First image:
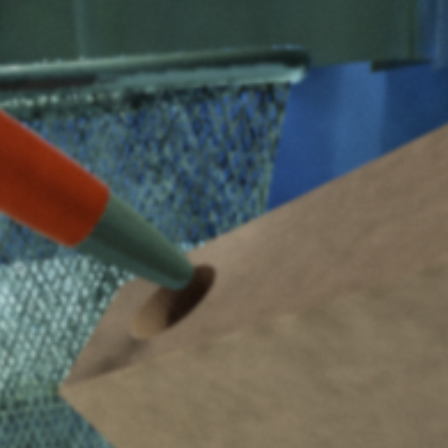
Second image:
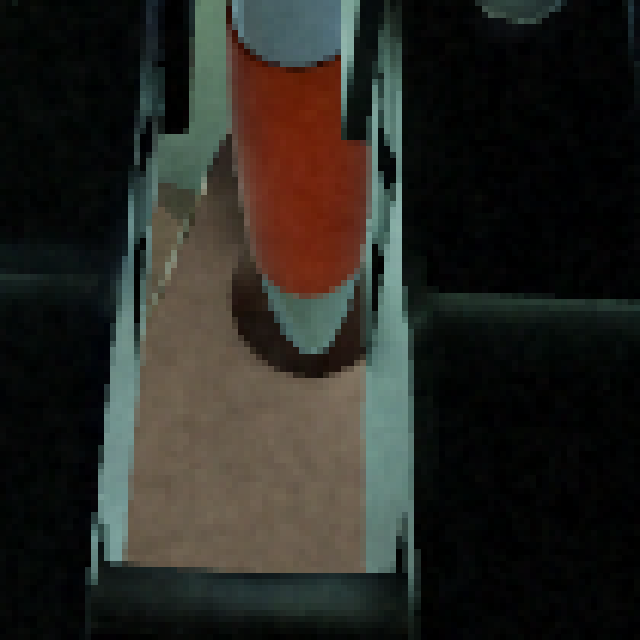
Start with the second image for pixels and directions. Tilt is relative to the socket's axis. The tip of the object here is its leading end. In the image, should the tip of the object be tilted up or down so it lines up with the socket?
up

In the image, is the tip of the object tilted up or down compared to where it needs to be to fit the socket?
down

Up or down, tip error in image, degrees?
Down 9°

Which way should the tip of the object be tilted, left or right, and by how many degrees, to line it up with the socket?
Left, 12 degrees

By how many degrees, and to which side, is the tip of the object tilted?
12° to the right

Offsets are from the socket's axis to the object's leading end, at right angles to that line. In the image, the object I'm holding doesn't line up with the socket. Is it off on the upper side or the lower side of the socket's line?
lower

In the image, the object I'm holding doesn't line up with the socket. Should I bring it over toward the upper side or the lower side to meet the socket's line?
upper
